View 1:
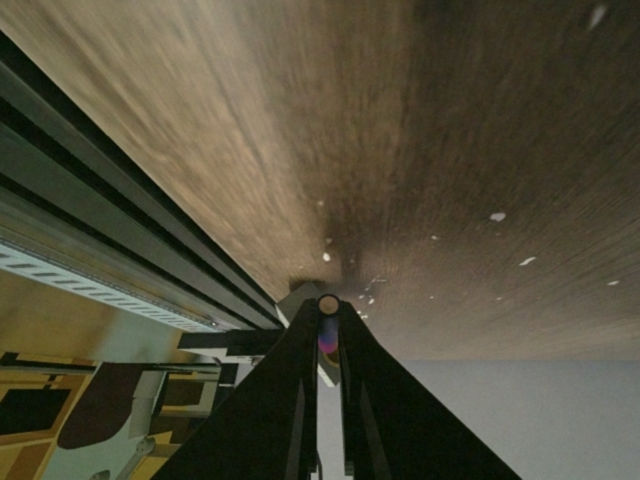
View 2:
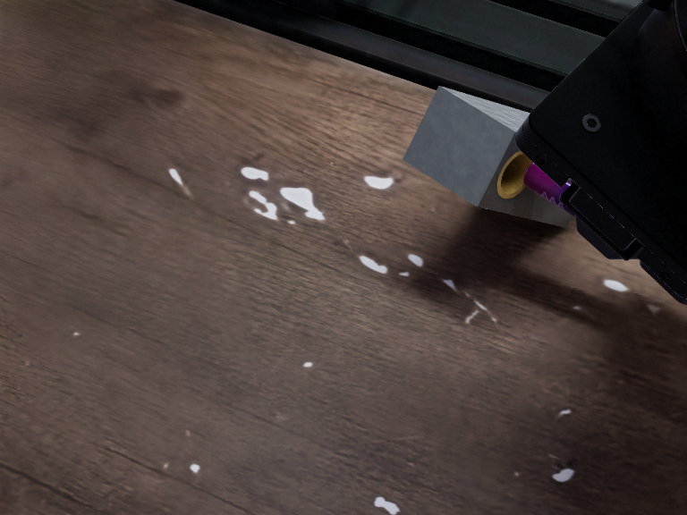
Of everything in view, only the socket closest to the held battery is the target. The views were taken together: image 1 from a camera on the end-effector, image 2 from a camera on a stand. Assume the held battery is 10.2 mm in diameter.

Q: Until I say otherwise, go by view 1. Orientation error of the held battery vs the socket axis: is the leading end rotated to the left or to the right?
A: right

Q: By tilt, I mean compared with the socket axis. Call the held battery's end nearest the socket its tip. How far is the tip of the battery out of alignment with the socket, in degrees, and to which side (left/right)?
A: 4.9 degrees, right

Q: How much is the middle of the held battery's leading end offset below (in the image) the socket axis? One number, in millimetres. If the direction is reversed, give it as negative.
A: -2.6

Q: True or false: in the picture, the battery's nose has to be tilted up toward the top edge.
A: True

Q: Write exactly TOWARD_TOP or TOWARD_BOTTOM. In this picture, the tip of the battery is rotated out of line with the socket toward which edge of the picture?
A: TOWARD_BOTTOM

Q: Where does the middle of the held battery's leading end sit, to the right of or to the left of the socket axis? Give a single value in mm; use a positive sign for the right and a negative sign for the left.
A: -5.5

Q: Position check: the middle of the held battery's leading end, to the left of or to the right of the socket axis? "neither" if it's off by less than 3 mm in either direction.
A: left

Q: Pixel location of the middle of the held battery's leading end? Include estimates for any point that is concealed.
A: [328, 343]

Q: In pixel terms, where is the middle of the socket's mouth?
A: [338, 349]

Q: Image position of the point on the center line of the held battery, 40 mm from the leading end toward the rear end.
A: [328, 308]

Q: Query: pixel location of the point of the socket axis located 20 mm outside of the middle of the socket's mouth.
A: [344, 342]

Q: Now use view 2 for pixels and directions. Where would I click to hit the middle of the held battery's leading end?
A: [532, 170]

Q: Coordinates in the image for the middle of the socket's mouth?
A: [516, 173]

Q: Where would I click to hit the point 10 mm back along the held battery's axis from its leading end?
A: [558, 186]

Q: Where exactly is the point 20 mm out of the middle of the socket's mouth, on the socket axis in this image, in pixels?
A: [564, 203]

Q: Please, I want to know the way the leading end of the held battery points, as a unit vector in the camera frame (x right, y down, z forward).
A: [-0.76, -0.51, 0.40]

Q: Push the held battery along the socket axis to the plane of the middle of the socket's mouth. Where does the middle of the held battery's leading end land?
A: [529, 169]

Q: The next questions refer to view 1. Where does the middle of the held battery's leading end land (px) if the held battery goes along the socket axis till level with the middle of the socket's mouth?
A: [327, 343]
